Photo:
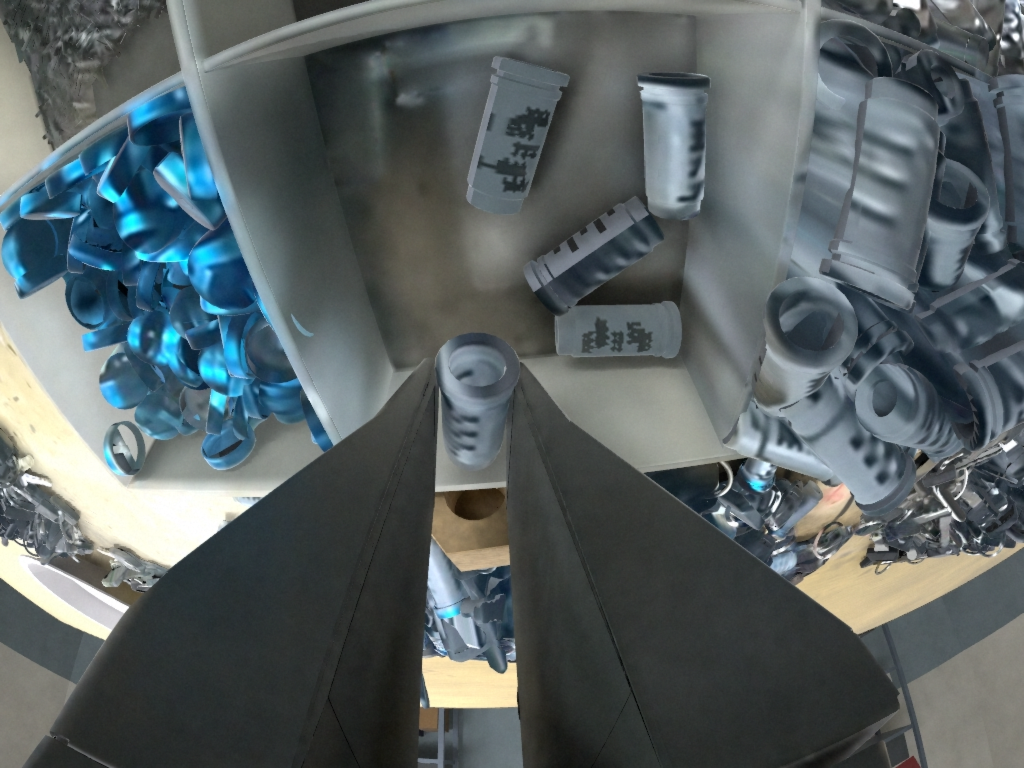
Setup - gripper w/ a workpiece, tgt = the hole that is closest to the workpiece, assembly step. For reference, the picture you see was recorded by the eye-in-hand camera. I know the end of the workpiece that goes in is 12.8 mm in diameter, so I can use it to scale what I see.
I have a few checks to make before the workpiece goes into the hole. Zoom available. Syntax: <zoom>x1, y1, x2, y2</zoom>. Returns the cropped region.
<zoom>300, 320, 570, 590</zoom>
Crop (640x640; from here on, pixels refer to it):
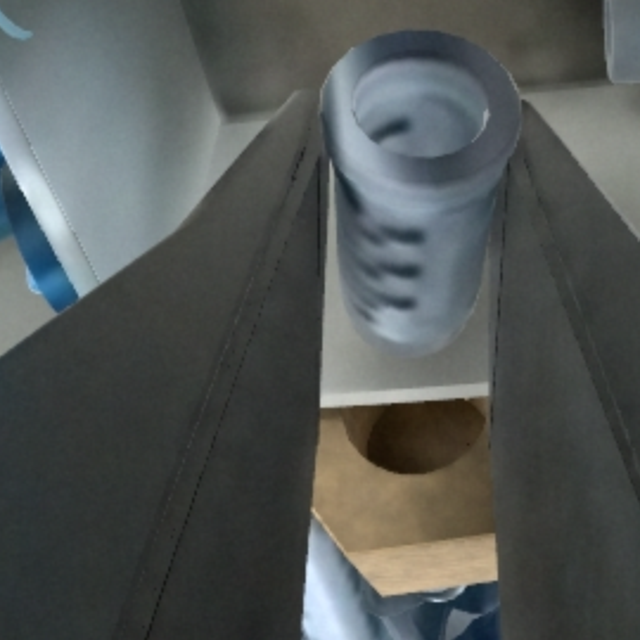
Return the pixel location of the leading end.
(408, 304)
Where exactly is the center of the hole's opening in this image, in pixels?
(414, 402)
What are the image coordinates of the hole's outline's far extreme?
(395, 336)
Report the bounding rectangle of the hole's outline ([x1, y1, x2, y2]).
[341, 333, 488, 474]
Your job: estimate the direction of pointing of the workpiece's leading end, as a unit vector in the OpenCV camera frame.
[-0.10, 0.60, 0.80]
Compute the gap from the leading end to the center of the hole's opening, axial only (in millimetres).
11.3 mm
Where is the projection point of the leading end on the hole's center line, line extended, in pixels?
(401, 362)
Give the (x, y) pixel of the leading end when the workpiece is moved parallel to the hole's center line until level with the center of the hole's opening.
(419, 349)
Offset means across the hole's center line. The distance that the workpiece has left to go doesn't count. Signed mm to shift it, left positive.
2.1 mm
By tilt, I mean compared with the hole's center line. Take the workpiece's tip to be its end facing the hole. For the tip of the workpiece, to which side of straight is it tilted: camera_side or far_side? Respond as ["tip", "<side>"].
["tip", "camera_side"]
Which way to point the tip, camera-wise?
Away from the camera.
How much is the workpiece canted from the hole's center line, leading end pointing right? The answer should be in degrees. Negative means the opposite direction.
-9
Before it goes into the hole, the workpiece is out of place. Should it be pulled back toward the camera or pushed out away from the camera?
Pulled back
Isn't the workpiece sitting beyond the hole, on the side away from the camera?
Yes
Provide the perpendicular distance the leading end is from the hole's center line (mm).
5.9 mm
